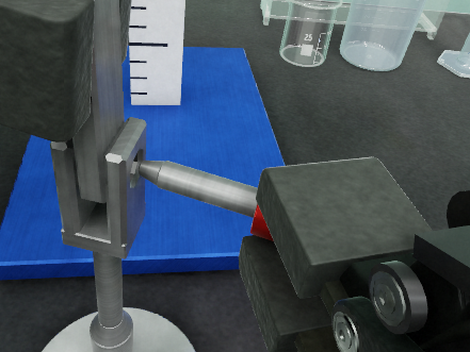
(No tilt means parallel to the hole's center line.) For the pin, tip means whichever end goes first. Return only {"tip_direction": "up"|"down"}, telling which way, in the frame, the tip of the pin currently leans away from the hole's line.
{"tip_direction": "up"}
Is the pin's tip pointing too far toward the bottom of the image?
No
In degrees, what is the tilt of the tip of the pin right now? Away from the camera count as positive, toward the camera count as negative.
+5°
